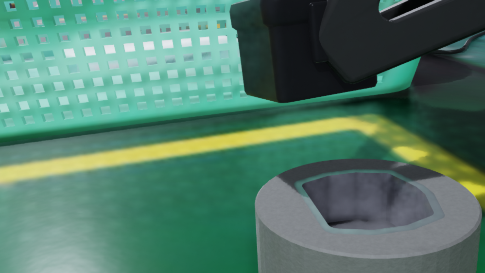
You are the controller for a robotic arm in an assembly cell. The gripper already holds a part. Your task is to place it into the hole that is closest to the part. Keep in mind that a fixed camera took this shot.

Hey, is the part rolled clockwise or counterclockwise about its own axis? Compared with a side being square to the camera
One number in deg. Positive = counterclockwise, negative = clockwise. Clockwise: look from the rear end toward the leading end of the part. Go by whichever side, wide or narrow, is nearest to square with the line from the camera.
25
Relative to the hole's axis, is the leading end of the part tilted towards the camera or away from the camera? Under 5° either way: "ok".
Towards
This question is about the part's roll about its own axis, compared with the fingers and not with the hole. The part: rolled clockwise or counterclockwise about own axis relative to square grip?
Counterclockwise
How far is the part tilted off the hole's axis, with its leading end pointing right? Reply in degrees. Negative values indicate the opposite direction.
5
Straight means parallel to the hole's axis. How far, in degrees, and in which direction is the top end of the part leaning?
5° to the left
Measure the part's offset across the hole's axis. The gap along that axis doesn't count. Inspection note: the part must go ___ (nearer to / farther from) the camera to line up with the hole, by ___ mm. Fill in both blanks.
Farther from, 7.8 mm
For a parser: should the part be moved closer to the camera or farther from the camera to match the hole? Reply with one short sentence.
It should be moved farther from the camera.
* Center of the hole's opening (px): x=363, y=197
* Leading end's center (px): x=307, y=90
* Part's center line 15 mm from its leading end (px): x=301, y=30
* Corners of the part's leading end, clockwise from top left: x=242, y=94, x=328, y=79, x=382, y=85, x=281, y=104
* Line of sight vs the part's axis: 82°
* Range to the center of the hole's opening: 15.7 cm
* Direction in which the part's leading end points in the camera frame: [0.13, 0.97, 0.21]
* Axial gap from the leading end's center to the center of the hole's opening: 33.4 mm
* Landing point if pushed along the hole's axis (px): x=309, y=209
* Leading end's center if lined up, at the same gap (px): x=365, y=82
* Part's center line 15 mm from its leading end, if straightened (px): x=306, y=30
